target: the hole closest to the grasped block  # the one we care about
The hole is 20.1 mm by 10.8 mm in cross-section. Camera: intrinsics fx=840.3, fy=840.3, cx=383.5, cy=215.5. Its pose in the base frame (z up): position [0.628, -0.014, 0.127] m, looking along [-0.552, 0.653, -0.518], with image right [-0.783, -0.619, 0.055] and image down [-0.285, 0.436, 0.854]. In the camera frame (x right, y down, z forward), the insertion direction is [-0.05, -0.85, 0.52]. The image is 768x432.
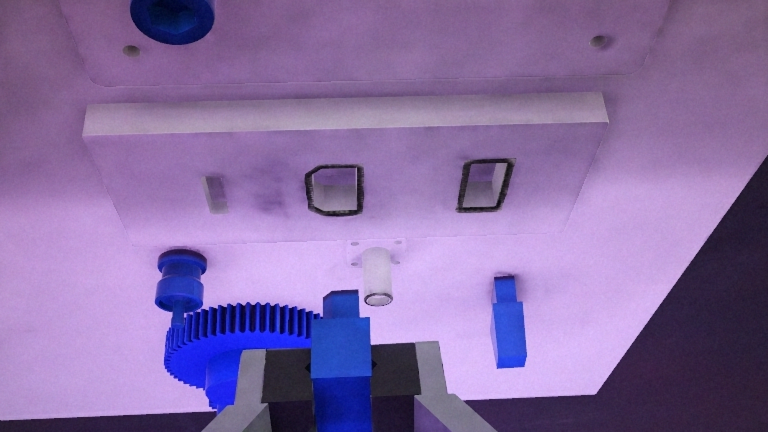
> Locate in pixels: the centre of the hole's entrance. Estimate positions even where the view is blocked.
[334, 191]

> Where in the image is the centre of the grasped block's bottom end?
[341, 315]

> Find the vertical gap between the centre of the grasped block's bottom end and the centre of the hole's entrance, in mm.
33.0 mm

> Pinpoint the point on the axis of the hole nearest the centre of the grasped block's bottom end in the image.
[338, 315]

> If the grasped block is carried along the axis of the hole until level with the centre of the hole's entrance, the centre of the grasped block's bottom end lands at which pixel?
[337, 191]

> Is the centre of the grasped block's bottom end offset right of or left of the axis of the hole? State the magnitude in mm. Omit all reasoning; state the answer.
right, 0.7 mm

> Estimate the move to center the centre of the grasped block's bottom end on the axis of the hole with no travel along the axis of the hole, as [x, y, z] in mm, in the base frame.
[0.7, 0.3, 0.0]

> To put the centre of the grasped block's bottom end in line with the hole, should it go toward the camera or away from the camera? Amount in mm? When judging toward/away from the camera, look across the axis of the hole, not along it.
toward, 0.2 mm

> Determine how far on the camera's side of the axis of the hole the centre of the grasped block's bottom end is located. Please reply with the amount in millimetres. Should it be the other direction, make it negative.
-0.2

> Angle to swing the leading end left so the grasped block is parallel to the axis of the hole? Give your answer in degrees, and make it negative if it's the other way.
0

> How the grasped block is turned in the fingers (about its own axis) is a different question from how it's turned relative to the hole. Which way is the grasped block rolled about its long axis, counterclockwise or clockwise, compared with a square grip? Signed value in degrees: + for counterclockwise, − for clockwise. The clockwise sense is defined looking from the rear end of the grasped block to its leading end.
-1

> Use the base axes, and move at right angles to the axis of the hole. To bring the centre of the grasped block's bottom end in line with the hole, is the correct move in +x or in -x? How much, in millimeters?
+x, 0.7 mm

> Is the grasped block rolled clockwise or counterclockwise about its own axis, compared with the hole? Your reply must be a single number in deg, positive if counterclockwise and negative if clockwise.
1

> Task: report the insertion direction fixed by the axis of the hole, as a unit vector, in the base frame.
[0.00, 0.00, -1.00]

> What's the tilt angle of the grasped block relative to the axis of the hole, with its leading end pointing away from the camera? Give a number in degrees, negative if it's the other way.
18

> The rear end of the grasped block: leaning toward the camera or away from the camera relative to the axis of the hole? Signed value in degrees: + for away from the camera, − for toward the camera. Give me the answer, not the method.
-18
